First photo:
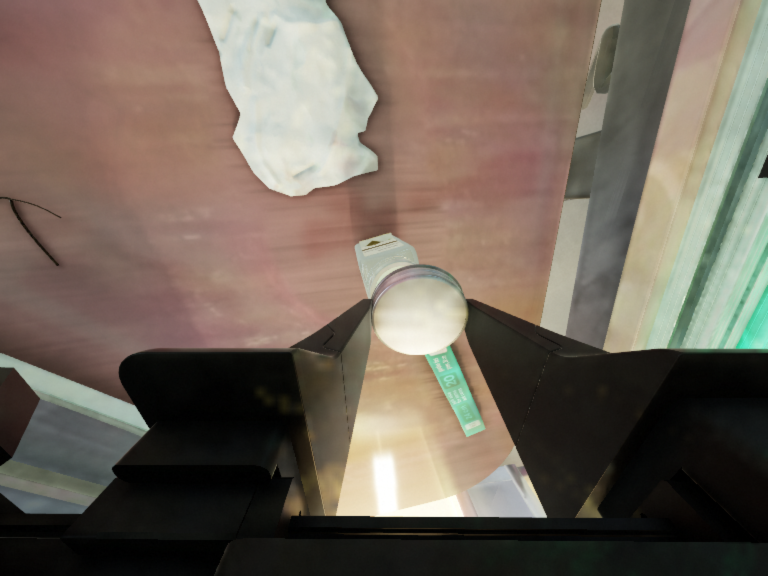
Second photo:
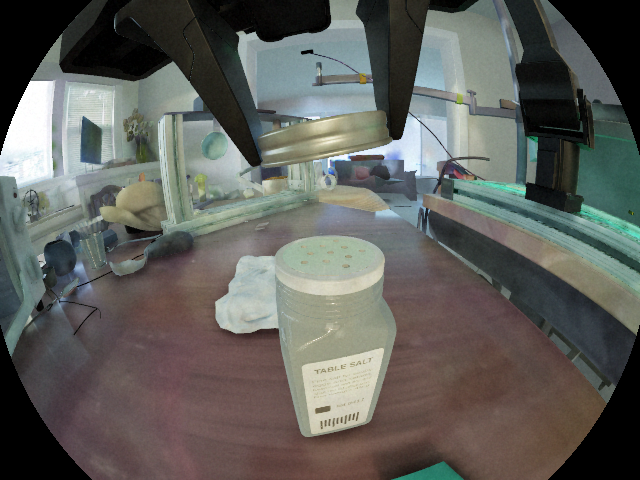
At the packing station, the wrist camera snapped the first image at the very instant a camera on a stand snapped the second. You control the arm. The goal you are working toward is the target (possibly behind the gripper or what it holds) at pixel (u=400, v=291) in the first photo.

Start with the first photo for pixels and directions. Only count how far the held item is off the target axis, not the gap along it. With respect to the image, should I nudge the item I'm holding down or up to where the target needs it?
down
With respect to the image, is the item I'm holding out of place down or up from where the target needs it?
up
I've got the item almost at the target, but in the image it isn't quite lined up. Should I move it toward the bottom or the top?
bottom
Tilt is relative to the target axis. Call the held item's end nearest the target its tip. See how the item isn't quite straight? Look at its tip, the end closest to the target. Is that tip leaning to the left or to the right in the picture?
Right
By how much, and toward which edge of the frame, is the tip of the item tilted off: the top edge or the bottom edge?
8° toward the top edge
